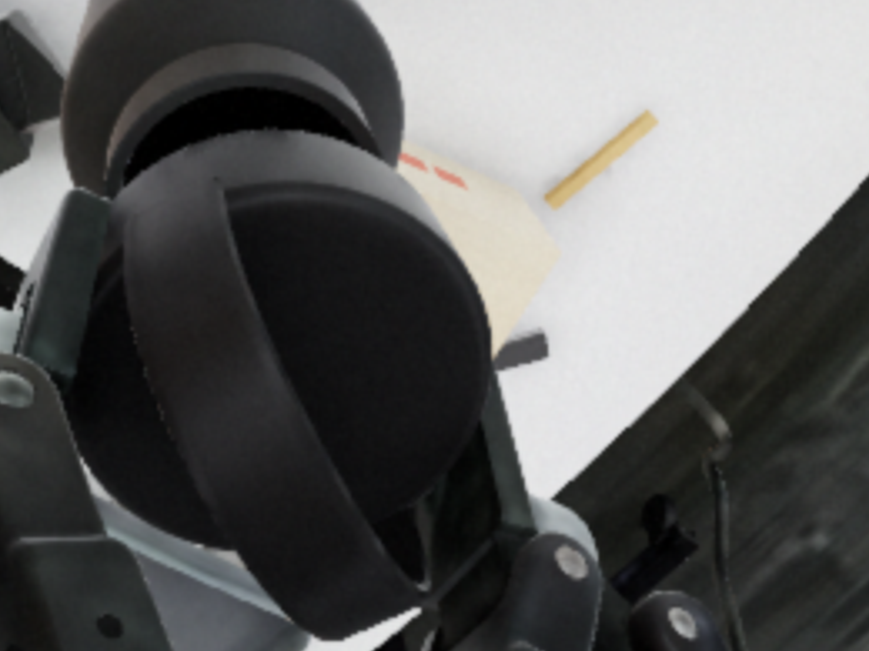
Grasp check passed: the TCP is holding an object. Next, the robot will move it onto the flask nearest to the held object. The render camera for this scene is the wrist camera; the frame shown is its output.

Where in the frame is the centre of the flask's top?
(247, 208)

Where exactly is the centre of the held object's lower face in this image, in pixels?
(265, 312)

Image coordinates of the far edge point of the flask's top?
(268, 329)

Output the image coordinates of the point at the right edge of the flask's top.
(391, 184)

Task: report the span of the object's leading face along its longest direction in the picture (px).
385 px

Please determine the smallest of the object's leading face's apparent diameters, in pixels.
336 px

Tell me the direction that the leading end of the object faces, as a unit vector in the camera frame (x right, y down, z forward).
[-0.12, -0.37, 0.92]

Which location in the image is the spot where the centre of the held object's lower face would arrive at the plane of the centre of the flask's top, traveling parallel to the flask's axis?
(249, 221)

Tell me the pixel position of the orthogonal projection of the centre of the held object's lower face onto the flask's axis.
(263, 298)

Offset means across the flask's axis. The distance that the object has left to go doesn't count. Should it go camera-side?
Yes.

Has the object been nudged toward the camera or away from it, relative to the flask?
Away from it

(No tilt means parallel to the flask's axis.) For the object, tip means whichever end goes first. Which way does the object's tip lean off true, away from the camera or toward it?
Away

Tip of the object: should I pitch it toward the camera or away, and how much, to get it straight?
Toward, 3°
